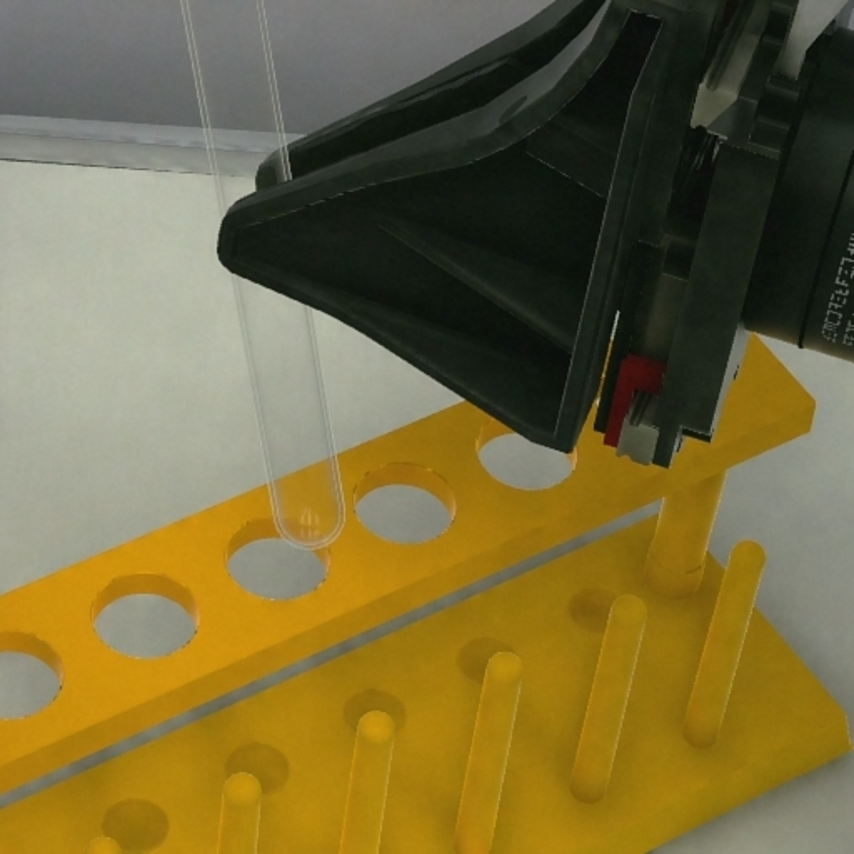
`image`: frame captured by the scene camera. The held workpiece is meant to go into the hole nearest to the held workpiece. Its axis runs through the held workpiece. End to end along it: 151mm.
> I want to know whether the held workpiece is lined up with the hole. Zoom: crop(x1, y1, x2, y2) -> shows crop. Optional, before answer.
crop(110, 260, 530, 680)
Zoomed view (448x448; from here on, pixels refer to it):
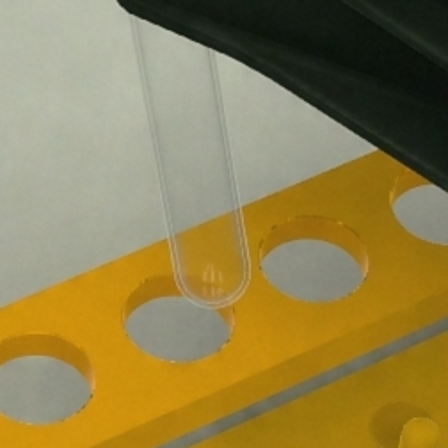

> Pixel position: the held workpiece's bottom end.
(217, 300)

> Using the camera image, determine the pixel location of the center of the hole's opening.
(178, 316)

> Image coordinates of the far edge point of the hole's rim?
(183, 273)

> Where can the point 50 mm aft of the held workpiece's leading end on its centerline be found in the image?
(182, 93)

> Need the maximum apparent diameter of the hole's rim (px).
111 px

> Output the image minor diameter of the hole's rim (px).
86 px

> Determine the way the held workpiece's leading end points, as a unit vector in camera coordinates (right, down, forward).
[0.11, 0.79, 0.60]

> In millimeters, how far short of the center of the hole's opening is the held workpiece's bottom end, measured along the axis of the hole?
9.8 mm

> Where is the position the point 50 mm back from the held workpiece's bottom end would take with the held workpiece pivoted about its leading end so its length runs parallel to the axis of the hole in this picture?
(236, 130)

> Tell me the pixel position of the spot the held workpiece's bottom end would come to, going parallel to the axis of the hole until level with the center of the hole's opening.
(214, 331)

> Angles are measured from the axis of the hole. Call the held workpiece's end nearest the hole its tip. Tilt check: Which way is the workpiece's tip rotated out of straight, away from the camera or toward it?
The tip is rotated 11° toward the camera.

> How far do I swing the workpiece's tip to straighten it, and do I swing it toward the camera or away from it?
11°, away from the camera

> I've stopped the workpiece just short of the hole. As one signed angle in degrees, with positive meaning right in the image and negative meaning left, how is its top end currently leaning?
-12°

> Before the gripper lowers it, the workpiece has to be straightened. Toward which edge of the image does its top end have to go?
Right

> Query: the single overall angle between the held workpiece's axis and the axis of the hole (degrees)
17°
